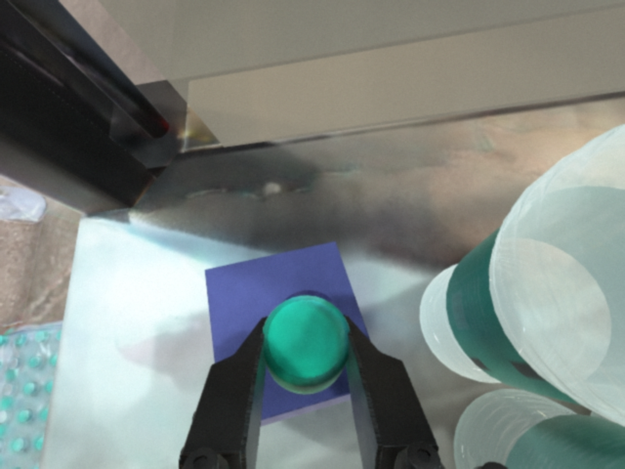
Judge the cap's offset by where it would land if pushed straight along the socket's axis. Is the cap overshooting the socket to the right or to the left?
left
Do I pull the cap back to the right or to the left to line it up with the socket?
right
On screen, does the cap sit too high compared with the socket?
No
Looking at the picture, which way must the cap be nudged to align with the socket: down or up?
Up
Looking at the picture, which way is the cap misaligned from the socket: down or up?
Down
